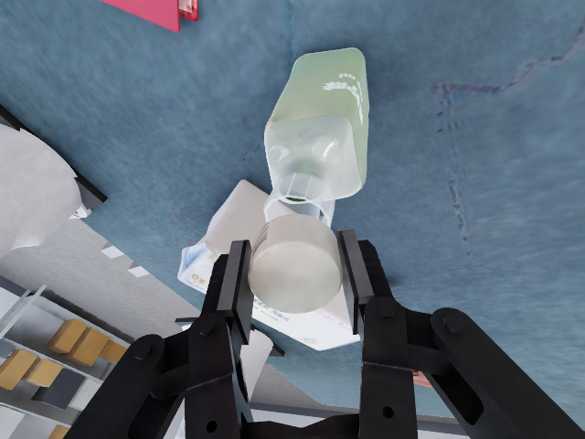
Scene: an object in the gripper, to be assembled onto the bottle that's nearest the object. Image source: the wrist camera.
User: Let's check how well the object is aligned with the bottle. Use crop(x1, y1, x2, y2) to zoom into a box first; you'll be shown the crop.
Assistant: crop(220, 170, 390, 340)
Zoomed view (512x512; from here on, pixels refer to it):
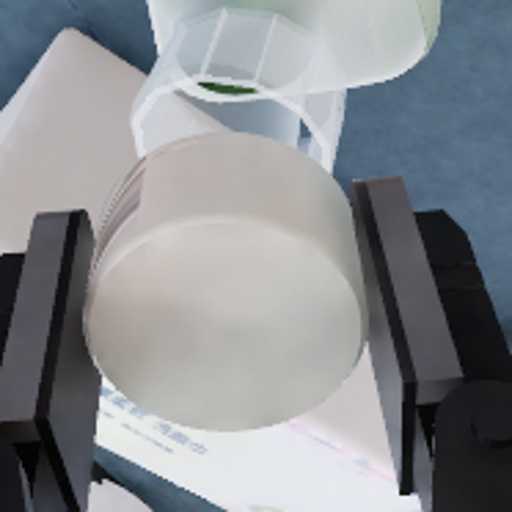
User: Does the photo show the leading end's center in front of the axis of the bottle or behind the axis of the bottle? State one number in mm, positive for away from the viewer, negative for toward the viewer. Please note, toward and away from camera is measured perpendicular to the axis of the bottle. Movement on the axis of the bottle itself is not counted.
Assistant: 1.4
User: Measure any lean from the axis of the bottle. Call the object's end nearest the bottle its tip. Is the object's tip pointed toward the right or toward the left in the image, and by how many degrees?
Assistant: Toward the left, 9°
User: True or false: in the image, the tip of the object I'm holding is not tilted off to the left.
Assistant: False
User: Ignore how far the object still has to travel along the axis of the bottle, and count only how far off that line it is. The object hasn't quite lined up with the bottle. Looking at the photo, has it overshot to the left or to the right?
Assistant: It has overshot to the right.
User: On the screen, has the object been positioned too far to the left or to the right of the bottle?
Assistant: It has been positioned too far to the right.
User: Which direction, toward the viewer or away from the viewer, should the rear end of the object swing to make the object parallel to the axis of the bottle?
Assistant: Away
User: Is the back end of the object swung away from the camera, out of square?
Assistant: No
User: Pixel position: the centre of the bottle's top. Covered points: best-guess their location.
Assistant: [230, 152]
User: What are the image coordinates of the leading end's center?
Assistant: [226, 244]
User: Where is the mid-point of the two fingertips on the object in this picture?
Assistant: [224, 266]
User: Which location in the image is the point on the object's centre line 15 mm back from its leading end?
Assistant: [225, 310]
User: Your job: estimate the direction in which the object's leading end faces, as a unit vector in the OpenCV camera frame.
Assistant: [0.02, -0.50, 0.87]
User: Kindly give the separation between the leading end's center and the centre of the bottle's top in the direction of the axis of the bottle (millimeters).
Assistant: 16.6
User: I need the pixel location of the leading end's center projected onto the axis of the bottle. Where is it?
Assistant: [204, 232]
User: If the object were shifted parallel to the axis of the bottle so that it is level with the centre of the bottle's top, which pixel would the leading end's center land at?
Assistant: [250, 164]
